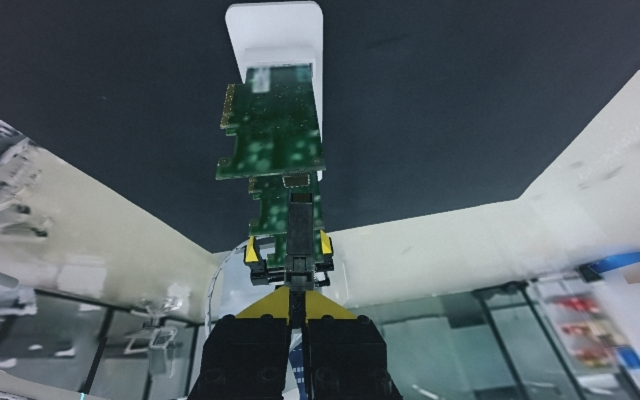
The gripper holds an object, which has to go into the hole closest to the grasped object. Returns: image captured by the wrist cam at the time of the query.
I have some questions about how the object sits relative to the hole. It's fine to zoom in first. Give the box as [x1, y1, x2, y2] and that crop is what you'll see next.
[250, 170, 370, 290]
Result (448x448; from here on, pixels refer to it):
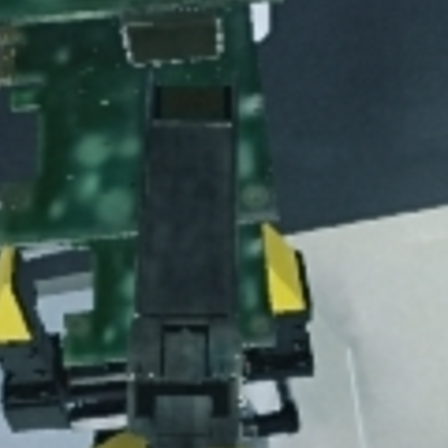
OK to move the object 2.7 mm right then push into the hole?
No. That move goes the wrong way. Swing the object's rear end 5° right, pivoting on its leading end. Roll it 3° counterclockwise, as seen from its rear end. Move the object 2.7 mm left. Then push it straight in.
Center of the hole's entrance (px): (173, 41)
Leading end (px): (193, 81)
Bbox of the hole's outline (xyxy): [125, 18, 218, 64]
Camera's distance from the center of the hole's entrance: 14.5 cm
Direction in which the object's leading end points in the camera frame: [-0.02, -0.83, 0.56]
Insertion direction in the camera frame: [-0.10, -0.82, 0.56]
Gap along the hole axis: 7.9 mm
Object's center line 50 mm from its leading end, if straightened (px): (219, 406)
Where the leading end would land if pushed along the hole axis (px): (190, 41)
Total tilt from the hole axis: 5°
